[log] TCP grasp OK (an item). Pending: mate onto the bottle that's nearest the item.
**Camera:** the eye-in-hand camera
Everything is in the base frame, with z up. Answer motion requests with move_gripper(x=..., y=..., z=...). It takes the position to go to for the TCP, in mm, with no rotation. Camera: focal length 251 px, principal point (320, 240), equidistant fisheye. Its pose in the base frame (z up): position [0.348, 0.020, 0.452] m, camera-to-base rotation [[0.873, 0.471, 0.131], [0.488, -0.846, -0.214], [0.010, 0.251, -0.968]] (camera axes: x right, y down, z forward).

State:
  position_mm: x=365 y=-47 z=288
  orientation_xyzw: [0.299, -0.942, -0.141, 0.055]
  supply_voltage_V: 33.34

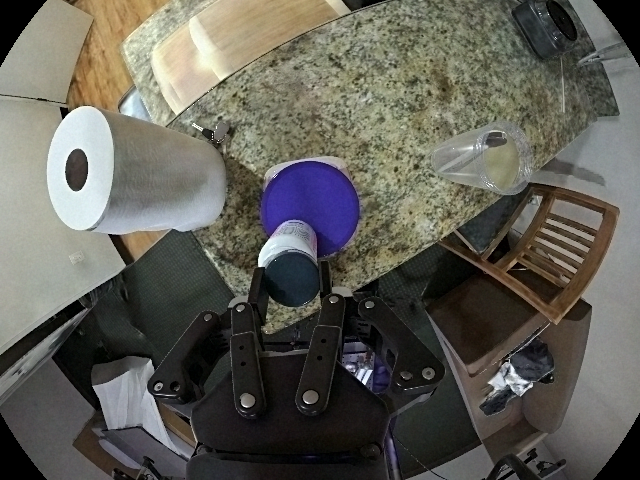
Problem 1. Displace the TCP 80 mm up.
move_gripper(x=365, y=-47, z=368)
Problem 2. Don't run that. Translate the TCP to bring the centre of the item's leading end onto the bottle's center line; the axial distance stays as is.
move_gripper(x=359, y=-55, z=288)
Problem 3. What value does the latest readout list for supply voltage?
33.34 V
